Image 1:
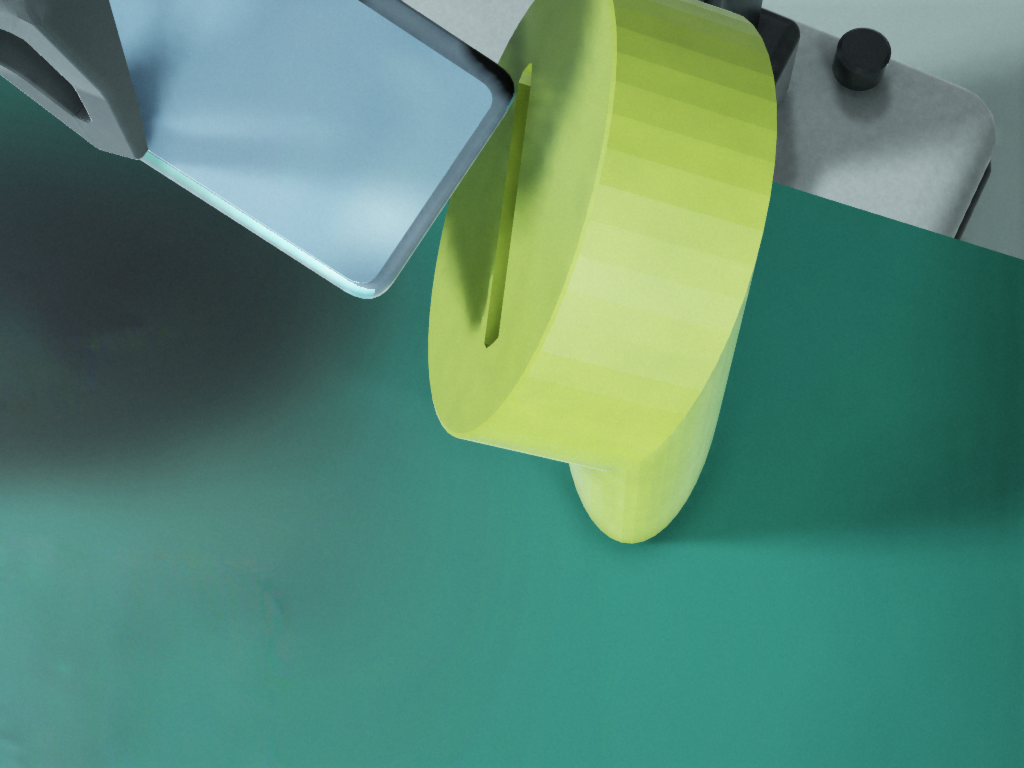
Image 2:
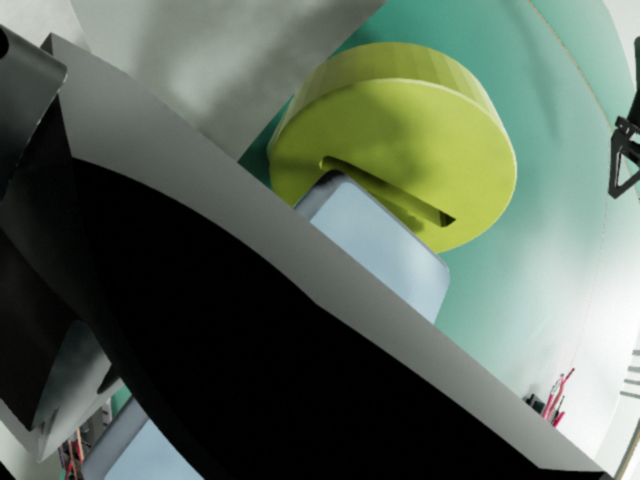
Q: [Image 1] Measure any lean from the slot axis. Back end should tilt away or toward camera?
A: toward
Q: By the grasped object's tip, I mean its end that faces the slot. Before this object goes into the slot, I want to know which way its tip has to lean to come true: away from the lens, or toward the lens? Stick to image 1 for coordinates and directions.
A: Away from the lens
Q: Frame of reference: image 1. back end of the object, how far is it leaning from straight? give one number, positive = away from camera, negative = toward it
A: +16.0°
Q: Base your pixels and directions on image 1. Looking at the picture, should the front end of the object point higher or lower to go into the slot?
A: higher
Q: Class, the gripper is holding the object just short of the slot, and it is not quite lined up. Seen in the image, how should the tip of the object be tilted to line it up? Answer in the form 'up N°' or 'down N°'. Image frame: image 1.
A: up 17.4°
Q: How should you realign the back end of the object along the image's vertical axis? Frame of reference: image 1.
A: Tilt it down
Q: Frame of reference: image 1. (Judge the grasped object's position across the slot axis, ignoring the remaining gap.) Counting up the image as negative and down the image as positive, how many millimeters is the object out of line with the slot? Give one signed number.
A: +1.7 mm
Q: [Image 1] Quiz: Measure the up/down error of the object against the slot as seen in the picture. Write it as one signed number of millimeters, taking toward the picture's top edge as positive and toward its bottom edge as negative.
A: -1.7 mm
